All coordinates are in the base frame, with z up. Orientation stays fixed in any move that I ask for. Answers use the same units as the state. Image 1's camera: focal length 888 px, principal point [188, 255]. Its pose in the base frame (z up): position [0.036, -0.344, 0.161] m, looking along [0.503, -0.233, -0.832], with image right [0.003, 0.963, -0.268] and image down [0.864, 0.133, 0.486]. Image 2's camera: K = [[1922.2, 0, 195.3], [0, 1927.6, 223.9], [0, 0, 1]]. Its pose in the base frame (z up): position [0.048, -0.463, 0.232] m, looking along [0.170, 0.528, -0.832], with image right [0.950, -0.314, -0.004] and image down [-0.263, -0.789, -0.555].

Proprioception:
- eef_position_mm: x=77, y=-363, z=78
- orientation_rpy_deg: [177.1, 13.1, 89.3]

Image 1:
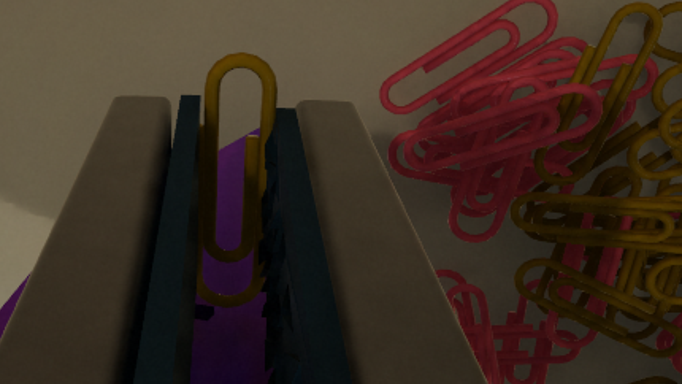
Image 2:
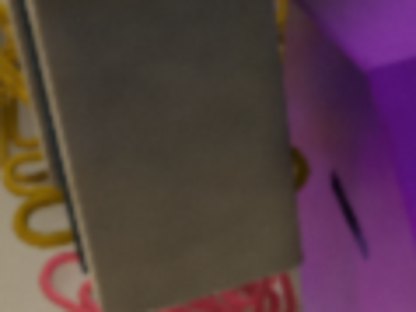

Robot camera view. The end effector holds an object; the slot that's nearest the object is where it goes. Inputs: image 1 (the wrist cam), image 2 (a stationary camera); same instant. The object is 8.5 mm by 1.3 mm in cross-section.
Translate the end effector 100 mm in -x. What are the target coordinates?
x=-23, y=-363, z=78

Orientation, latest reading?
[177.1, 13.1, 89.3]

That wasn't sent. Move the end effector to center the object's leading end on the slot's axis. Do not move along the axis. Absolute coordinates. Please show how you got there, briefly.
Now at x=77, y=-363, z=78
Move by x=0, y=-7, z=-1
x: 77 + 0 = 77
y: -363 - 7 = -370
z: 78 - 1 = 77
=> x=77, y=-370, z=77
